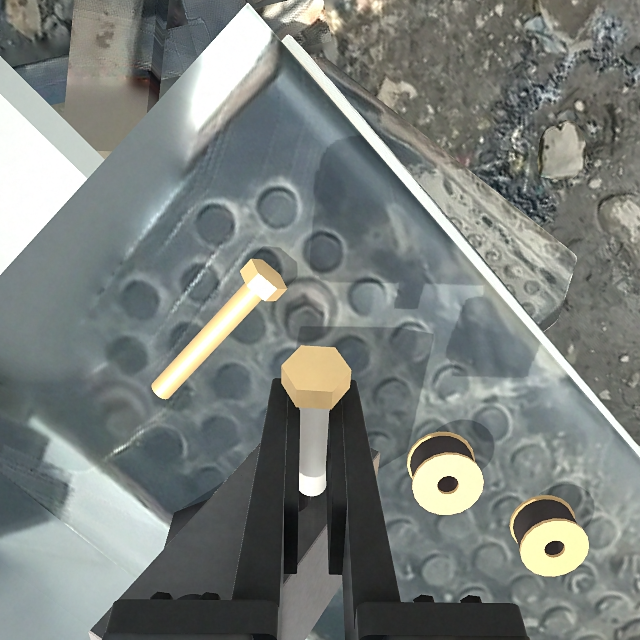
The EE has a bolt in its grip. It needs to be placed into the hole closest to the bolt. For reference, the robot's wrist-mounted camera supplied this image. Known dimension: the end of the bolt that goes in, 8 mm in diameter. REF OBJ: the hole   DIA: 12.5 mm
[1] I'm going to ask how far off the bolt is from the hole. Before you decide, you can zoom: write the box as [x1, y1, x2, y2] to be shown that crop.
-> [190, 360, 370, 540]
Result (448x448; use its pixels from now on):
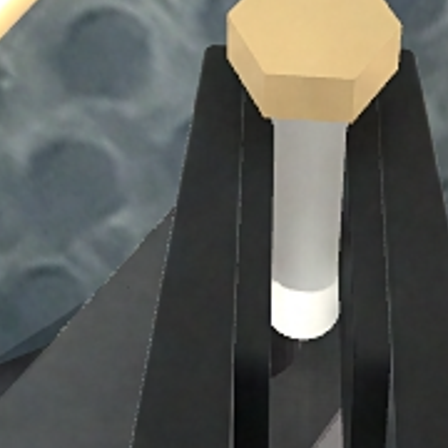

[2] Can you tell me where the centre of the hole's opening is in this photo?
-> [246, 336]

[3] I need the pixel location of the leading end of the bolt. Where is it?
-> [302, 309]

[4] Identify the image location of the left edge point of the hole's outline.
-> [190, 335]

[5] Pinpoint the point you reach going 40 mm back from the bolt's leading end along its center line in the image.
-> [312, 63]

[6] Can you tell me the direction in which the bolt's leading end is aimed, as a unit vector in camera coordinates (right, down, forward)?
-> [-0.03, 0.73, 0.68]

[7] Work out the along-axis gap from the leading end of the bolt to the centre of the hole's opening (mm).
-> 8.3 mm

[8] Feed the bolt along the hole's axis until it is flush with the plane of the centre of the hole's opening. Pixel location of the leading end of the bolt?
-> [300, 356]

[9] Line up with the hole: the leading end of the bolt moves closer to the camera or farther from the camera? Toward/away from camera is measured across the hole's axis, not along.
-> Farther

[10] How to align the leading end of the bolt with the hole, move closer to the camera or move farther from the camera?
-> Farther

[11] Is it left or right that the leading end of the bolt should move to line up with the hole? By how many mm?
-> Left, 6.2 mm

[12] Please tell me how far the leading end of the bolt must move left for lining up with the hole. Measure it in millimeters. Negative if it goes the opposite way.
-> 6.2

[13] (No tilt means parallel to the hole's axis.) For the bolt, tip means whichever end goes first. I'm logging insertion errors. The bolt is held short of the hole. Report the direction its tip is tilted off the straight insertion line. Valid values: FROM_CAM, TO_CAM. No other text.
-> FROM_CAM

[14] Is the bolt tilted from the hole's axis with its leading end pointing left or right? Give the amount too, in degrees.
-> 0 deg
